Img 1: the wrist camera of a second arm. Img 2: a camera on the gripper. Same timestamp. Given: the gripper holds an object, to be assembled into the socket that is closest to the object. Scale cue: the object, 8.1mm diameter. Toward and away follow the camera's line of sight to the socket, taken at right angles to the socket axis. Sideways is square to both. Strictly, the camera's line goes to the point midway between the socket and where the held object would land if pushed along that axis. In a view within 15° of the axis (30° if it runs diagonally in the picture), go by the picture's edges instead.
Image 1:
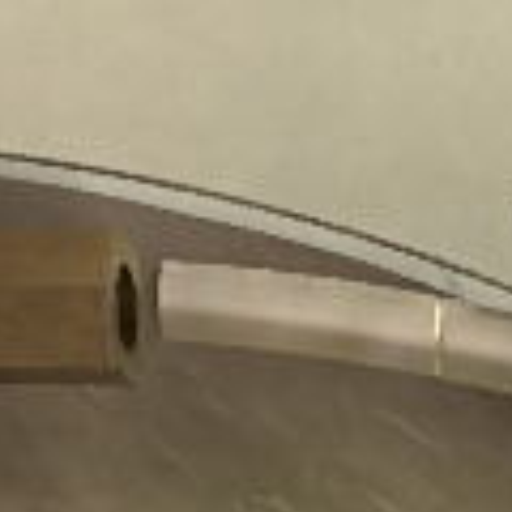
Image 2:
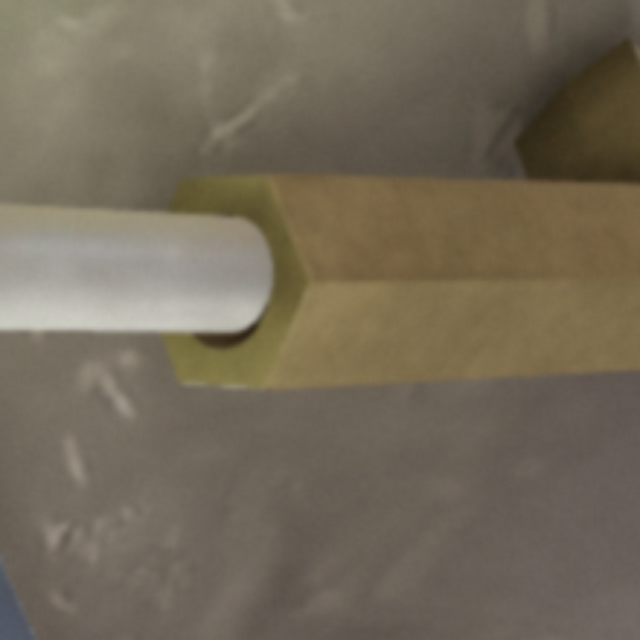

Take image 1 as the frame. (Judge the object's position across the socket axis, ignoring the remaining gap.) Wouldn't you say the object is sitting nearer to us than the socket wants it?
Yes
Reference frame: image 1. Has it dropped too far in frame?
No
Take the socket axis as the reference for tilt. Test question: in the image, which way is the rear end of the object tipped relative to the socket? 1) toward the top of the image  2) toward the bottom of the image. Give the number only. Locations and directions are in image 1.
2
